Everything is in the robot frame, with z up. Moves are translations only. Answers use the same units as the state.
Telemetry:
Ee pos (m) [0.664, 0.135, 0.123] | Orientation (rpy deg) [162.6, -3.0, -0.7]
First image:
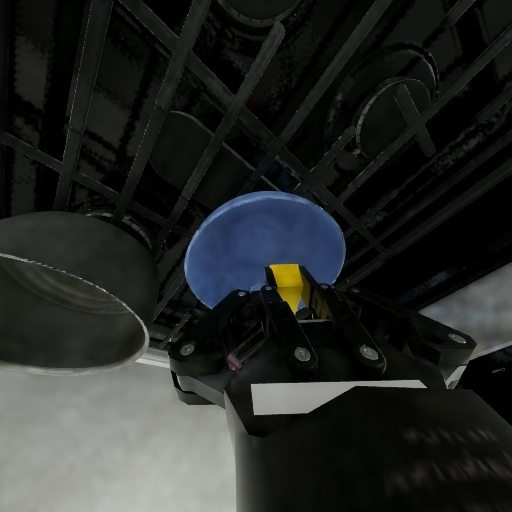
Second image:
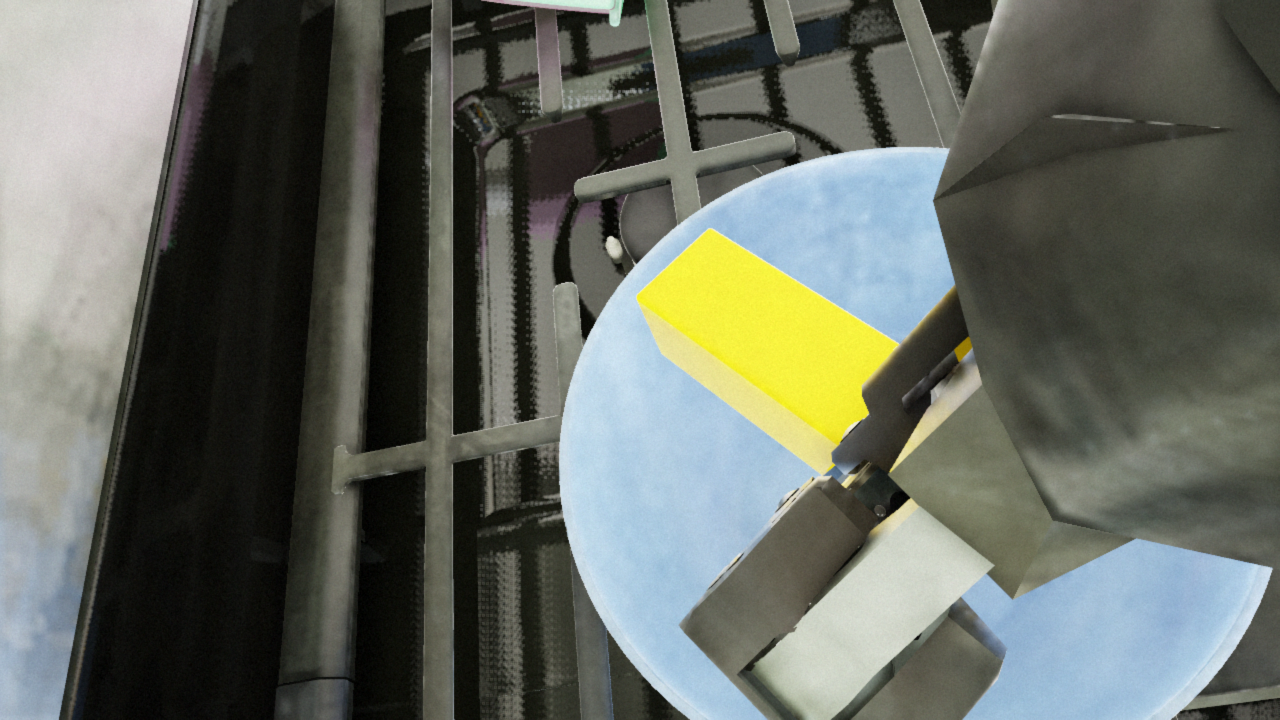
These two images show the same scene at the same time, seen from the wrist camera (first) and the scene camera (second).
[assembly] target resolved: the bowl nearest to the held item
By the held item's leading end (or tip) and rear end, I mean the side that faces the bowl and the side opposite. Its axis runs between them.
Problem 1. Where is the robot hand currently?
[0.664, 0.135, 0.123]

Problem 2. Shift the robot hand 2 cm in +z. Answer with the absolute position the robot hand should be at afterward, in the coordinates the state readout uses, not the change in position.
[0.664, 0.135, 0.143]

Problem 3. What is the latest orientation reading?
[162.6, -3.0, -0.7]
